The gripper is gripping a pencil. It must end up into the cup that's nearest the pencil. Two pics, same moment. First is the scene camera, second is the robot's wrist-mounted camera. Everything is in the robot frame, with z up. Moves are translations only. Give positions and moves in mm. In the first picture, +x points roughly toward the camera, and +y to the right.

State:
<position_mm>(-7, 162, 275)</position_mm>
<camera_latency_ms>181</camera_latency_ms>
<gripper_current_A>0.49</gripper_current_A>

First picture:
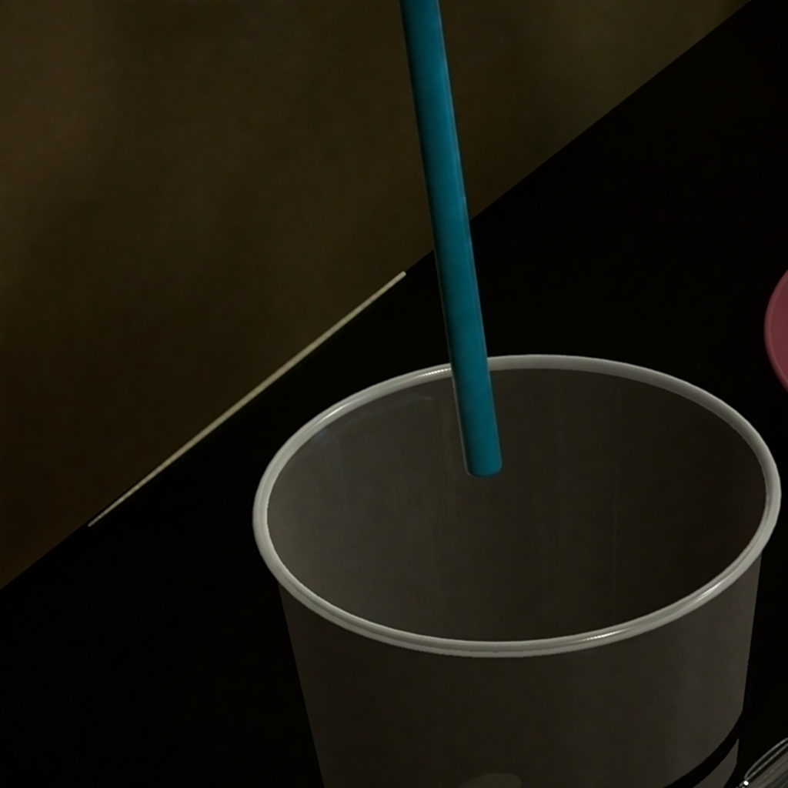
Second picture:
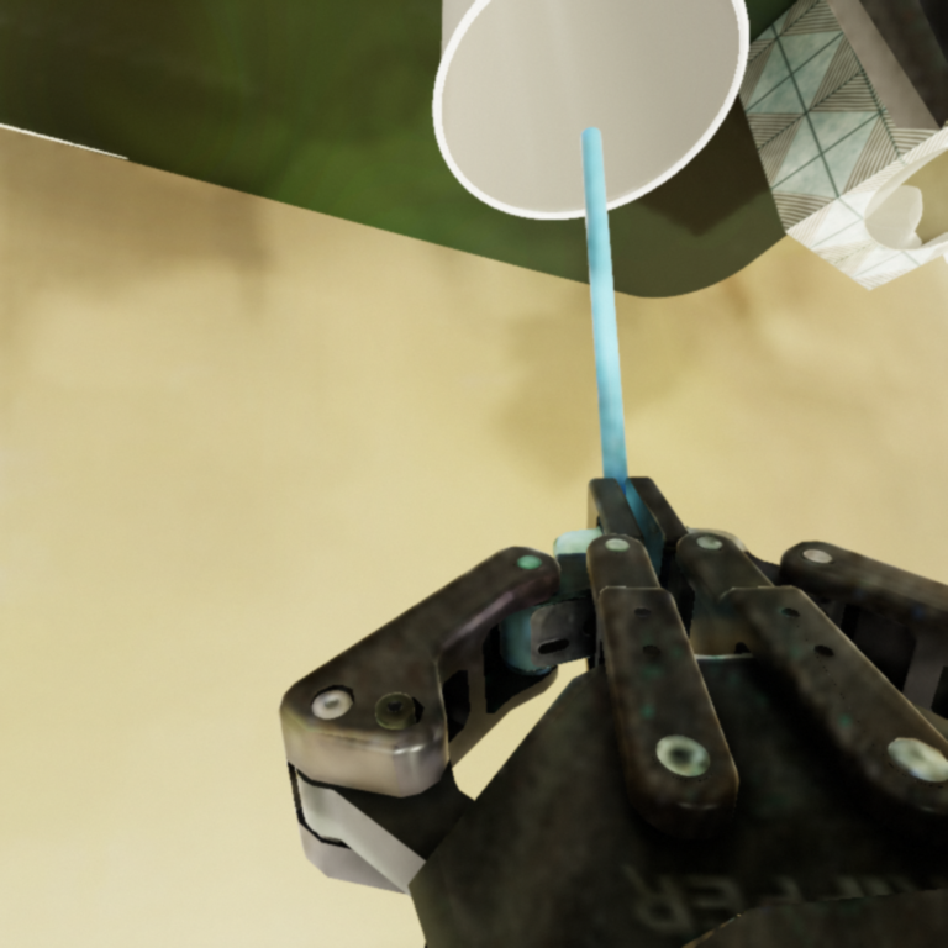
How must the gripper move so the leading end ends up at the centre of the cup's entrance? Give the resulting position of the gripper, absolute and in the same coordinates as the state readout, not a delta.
(-8, 167, 270)
